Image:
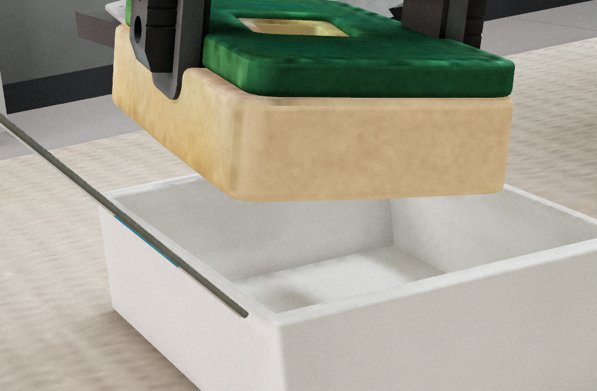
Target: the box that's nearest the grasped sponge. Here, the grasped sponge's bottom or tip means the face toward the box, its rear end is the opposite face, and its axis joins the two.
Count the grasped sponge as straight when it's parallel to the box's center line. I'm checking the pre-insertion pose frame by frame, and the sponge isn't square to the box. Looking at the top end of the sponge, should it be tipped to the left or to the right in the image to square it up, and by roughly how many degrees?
To the left, about 10°
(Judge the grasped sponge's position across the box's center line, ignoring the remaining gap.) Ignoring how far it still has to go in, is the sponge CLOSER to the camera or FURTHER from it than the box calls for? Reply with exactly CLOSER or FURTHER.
CLOSER
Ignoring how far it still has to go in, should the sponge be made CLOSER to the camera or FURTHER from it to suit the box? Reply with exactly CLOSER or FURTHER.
FURTHER
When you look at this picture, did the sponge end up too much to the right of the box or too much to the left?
left
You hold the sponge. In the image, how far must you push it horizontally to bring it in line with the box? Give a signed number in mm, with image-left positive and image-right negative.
-10 mm
